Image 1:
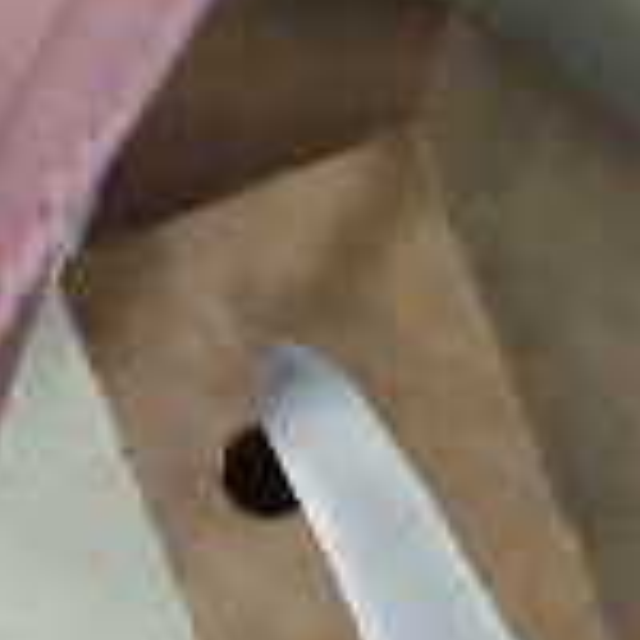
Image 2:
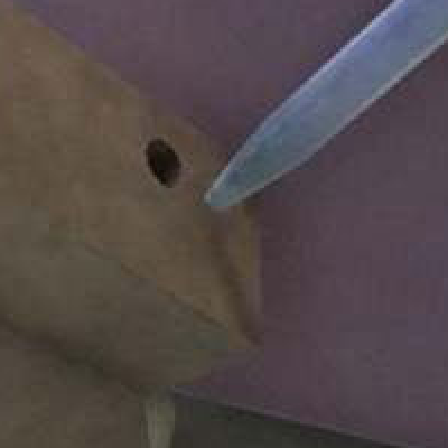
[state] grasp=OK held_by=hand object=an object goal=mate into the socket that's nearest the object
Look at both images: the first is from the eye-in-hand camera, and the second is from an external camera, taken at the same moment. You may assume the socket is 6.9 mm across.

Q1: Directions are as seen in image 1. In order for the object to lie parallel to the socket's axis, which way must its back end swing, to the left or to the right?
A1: Left
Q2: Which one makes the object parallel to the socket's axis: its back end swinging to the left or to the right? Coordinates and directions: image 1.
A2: Left
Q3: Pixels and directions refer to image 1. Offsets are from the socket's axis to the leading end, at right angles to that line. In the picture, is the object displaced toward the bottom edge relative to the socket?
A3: No
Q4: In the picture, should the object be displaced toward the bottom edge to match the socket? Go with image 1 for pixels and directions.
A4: Yes
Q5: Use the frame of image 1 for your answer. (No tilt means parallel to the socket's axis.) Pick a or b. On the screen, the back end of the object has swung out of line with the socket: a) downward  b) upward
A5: a
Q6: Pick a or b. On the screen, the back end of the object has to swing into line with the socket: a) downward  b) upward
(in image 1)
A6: b
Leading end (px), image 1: (282, 362)
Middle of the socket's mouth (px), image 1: (266, 469)
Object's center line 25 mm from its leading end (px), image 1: (331, 457)
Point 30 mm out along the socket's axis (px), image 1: (267, 452)
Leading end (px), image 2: (216, 201)
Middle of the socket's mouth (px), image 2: (164, 163)
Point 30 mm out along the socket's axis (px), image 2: (371, 59)
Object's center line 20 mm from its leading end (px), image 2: (311, 114)
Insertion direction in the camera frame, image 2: [-0.62, 0.33, 0.72]
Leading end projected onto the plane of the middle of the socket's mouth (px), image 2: (197, 209)
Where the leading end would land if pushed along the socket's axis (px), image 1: (282, 365)
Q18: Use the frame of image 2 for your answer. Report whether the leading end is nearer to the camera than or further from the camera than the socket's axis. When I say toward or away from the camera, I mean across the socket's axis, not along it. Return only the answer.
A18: Further
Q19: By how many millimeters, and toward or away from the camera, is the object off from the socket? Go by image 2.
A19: 2 mm away from the camera.
